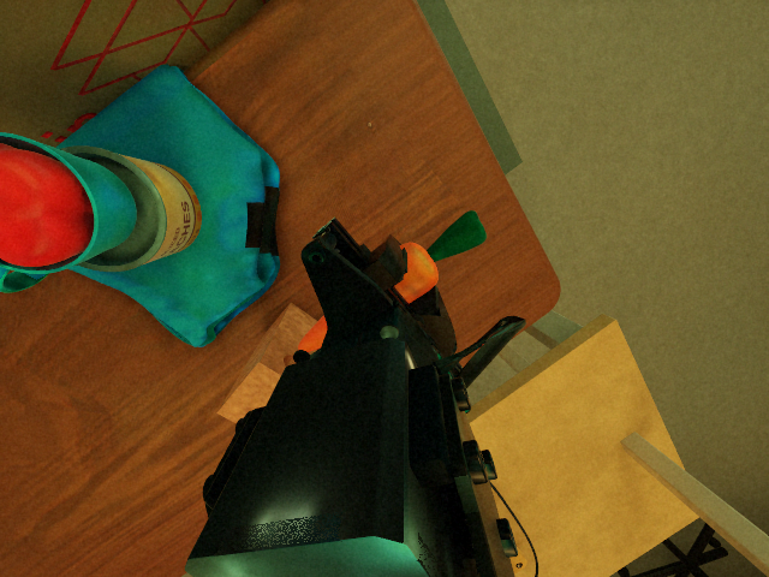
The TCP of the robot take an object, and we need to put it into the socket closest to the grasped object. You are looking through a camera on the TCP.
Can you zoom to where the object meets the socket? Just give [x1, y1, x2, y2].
[240, 300, 370, 430]
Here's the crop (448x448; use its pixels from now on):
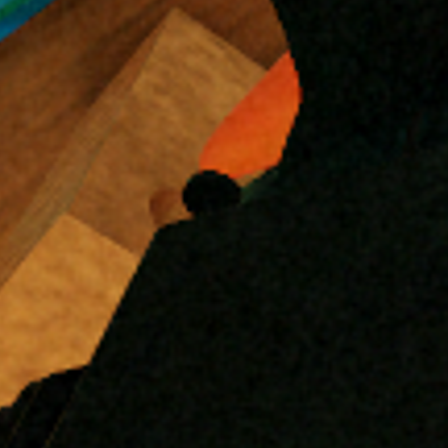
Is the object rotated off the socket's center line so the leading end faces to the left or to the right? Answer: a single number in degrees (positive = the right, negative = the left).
-13
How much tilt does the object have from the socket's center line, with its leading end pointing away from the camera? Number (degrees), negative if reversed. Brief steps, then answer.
If it were straight, the object would be seen about 64° from end-on
It's seen about 59° from end-on
Its rear end leans 64 - 59 = 5° nearer to the camera, so its leading end points further from the camera
=> 5
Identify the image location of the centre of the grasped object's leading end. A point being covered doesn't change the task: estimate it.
(204, 171)
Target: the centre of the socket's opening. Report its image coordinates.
(196, 227)
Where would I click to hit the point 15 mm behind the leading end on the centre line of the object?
(269, 125)
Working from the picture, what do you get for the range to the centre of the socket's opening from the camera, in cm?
19.3 cm
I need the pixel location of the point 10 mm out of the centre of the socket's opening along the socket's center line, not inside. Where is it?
(231, 186)
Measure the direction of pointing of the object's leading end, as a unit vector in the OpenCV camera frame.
[-0.80, 0.57, 0.20]
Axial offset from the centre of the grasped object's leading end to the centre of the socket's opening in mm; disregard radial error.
8.0 mm
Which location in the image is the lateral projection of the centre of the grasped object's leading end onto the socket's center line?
(224, 194)
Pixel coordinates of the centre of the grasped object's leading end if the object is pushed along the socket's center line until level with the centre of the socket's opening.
(176, 204)
